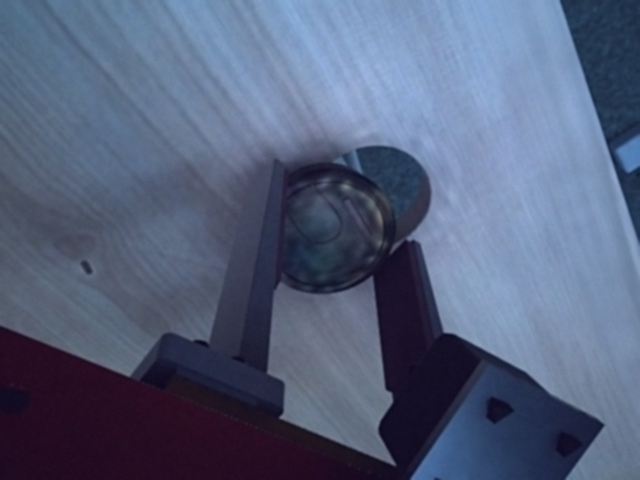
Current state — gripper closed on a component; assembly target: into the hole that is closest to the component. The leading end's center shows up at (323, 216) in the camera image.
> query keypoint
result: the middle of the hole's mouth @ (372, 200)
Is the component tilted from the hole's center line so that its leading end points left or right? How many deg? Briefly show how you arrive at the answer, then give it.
Leading end at (323, 216)
10 mm back along its center line: (326, 228)
If it were straight, that would be at (325, 231)
The difference has a component of 2.0 px right
At about 2.83 px/mm, that's 2.0 / 2.83 = 0.7 mm
Its back end leans asin(0.7 / 10) = 4° that way, so its leading end points left
Answer: 4° left
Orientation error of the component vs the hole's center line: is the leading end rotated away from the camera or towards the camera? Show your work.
Leading end at (323, 216)
10 mm back along its center line: (326, 228)
If it were straight, that would be at (325, 231)
The difference has a component of 1.9 px towards the camera
At about 2.38 px/mm, that's 1.9 / 2.38 = 0.8 mm
Its back end leans asin(0.8 / 10) = 5° that way, so its leading end points away from the camera
Answer: away
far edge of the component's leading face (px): (335, 264)
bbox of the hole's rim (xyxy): [313, 146, 430, 249]
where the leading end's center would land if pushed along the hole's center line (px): (321, 207)
